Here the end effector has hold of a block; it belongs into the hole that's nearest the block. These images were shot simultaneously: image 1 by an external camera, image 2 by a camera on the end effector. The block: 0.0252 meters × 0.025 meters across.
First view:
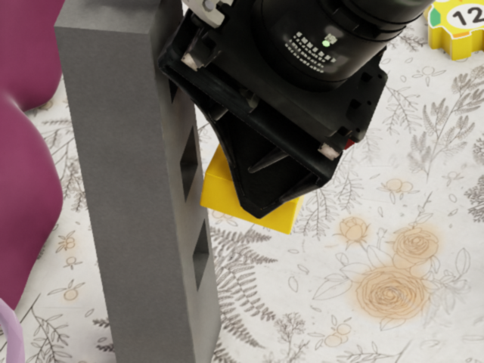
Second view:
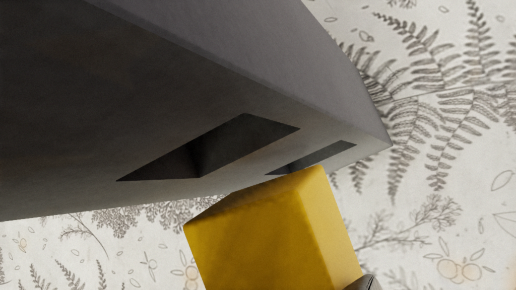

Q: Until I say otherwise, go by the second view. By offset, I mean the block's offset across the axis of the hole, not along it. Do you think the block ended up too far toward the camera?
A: No
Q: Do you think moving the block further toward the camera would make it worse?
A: No
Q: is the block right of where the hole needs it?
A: yes
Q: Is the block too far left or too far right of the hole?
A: right
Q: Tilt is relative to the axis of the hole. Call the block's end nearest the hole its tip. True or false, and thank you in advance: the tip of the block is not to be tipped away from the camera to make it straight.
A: False
